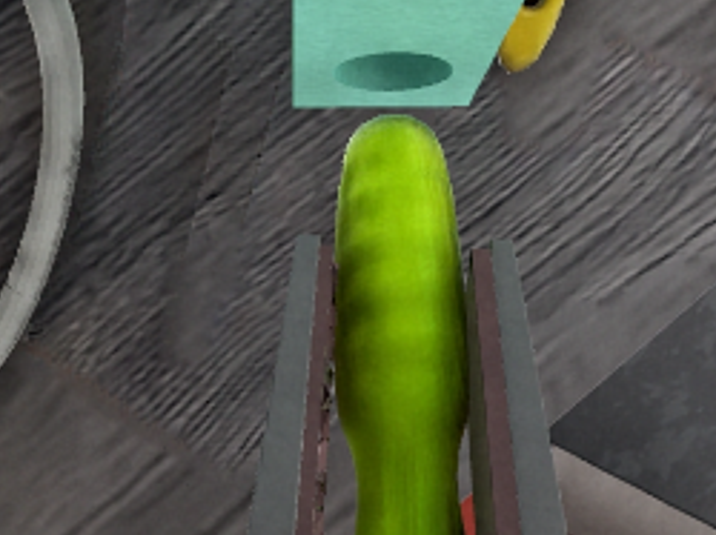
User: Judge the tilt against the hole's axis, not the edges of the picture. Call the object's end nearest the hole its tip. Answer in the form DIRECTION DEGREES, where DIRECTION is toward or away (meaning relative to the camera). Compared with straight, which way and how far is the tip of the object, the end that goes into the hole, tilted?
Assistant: away 15

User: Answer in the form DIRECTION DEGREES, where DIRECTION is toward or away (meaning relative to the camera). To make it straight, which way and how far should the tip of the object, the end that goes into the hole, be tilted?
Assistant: toward 15

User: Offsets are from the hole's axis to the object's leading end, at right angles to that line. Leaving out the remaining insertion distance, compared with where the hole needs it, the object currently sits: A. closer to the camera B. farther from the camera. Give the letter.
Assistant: A

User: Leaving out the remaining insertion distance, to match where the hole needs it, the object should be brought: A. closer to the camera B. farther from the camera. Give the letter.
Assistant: B

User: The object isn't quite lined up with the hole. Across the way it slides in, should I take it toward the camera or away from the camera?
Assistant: away
